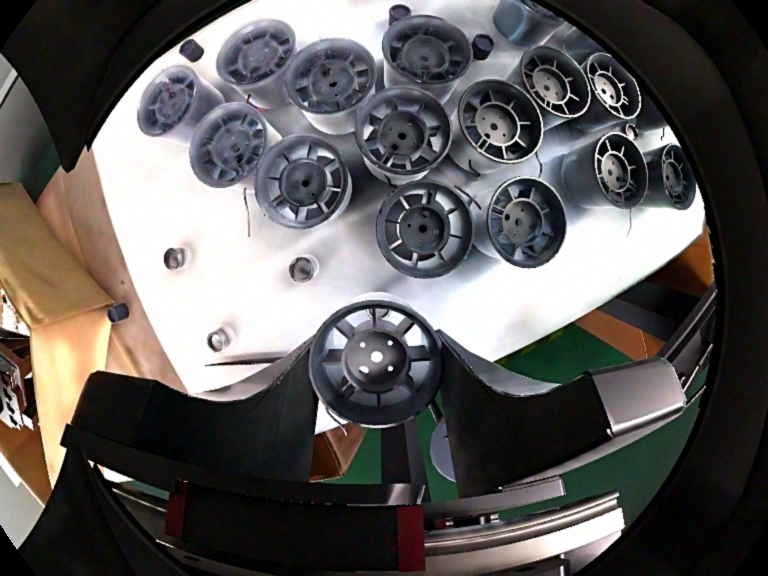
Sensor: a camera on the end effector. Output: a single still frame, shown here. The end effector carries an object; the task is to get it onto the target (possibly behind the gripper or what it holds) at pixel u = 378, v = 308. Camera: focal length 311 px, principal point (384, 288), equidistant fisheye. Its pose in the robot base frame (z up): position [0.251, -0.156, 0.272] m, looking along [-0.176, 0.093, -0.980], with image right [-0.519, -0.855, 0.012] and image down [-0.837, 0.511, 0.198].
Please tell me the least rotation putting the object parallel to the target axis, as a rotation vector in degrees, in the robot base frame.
[-3, -5, 0]
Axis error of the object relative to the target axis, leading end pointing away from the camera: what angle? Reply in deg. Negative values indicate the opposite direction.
6
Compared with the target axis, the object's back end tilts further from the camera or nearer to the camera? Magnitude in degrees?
nearer, 6°
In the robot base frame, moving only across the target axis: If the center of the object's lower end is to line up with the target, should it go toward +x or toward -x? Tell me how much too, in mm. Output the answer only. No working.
+x, 4.5 mm
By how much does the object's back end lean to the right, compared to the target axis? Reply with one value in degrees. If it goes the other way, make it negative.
0
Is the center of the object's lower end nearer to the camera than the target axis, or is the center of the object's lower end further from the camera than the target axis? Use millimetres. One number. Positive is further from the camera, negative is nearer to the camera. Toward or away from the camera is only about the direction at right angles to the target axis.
5.7
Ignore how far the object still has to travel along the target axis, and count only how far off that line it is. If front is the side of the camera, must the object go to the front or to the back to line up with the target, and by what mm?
To the front, 5.7 mm.
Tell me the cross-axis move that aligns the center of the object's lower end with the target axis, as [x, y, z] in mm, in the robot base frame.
[4.5, -3.6, 0.0]
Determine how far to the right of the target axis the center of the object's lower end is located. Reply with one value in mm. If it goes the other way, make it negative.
-0.5
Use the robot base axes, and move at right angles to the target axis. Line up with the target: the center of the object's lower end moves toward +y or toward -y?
-y
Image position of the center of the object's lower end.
(377, 338)
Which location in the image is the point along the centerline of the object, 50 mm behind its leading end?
(376, 369)
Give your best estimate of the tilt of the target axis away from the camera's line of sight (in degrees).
15°
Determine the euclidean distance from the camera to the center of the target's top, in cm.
21.2 cm
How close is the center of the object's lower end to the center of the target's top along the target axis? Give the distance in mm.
Can't tell exactly from this far: about 35 to 58 mm. A closer look would settle it.
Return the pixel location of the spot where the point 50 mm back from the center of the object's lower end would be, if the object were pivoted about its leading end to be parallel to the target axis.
(376, 380)
